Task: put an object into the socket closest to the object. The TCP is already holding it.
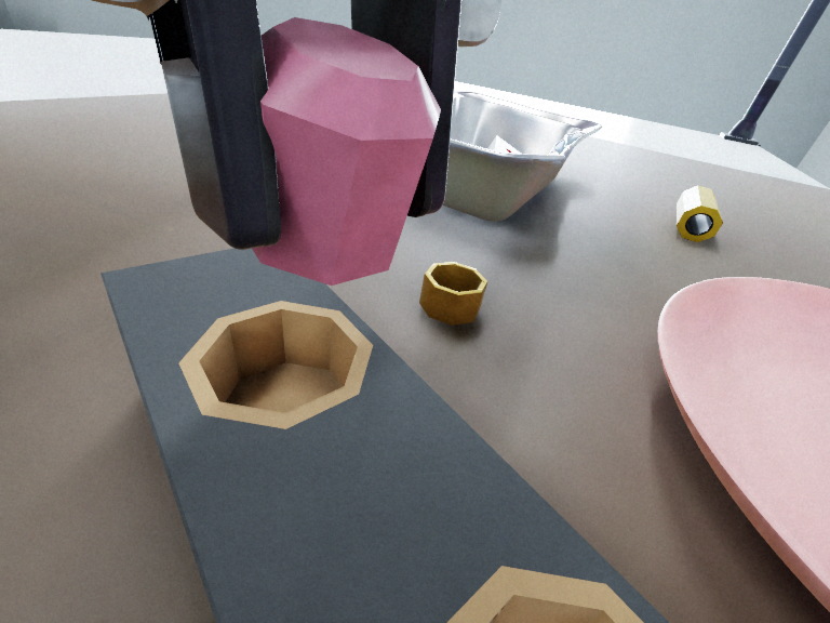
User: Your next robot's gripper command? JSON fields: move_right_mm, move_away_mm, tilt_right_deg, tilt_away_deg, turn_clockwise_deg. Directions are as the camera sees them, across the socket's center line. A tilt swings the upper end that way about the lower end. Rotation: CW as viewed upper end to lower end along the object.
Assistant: {"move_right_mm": -8.6, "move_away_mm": -4.7, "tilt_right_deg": -6, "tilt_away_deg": 13, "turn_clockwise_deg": 0}
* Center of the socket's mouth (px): [283, 353]
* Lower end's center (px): [322, 228]
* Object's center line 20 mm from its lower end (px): [339, 122]
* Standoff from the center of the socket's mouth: 27 mm
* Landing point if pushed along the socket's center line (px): [323, 336]
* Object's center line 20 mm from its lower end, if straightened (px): [322, 110]
